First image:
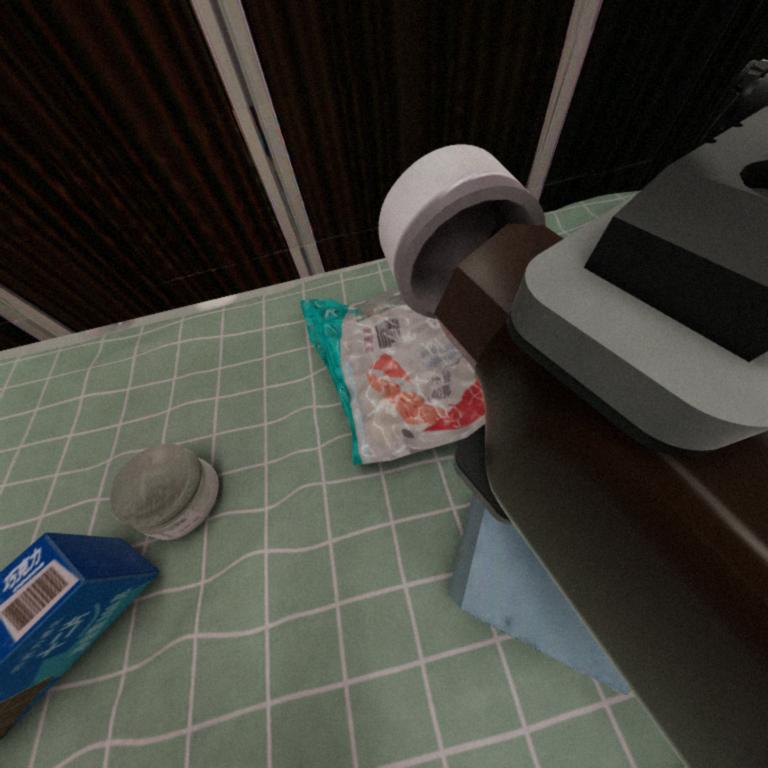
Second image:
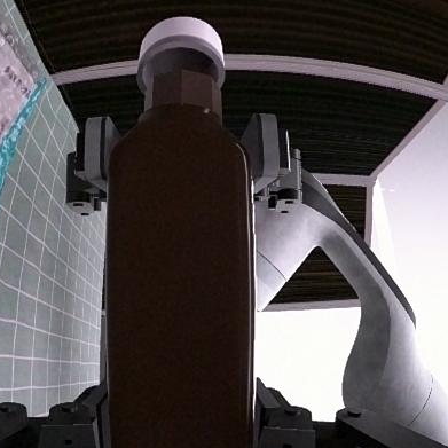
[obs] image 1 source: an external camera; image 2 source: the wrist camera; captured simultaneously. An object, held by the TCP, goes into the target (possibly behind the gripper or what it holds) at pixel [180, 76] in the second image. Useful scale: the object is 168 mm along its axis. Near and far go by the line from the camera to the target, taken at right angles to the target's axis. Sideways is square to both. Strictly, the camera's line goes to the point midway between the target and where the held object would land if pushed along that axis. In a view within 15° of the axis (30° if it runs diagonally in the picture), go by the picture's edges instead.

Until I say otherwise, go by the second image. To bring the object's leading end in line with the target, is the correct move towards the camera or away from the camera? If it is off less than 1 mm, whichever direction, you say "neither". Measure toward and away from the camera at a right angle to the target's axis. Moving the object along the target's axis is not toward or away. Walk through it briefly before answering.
The second image: leading end at (183, 90), target at (180, 76)
The first image: leading end at (489, 286), target at (471, 266)
Let g be the gap along the axis, d the offset away from the second image's camera, and s the offset to the right in the second image
s ≈ 0.9 mm
In the second image it looks 6.1 mm out along the axis: 0.65 g + 0.76 d = 6.1
In the first image it looks 0.9 mm across the axis (right is positive): 0.83 d + 0.56 s = 0.9
Solving: g = 8.8 mm, d = 0.5 mm
Final answer: neither
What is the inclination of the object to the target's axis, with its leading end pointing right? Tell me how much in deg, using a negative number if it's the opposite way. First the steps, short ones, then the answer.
Leading end at (183, 90)
50 mm back along its center line: (183, 207)
If it were straight, that would be at (185, 195)
The difference has a component of 2.0 px left
At about 2.91 px/mm, that's 2.0 / 2.91 = 0.7 mm
Its rear end leans asin(0.7 / 50) = 1° that way, so its leading end points right
Final answer: 1
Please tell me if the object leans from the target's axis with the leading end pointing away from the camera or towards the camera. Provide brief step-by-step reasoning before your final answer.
Leading end at (183, 90)
50 mm back along its center line: (183, 207)
If it were straight, that would be at (185, 195)
The difference has a component of 15.8 px away from the camera
At about 1.33 px/mm, that's 15.8 / 1.33 = 11.9 mm
Its rear end leans asin(11.9 / 50) = 14° that way, so its leading end points towards the camera
Final answer: Towards
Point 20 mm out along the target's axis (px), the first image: (509, 323)
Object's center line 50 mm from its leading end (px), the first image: (698, 477)
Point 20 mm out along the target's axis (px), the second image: (181, 108)
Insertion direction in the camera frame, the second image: [0.00, -0.97, 0.25]
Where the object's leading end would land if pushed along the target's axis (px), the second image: (182, 77)
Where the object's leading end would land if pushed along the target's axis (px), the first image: (474, 263)
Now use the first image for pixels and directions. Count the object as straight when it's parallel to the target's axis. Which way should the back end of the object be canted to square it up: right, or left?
It should be canted left.
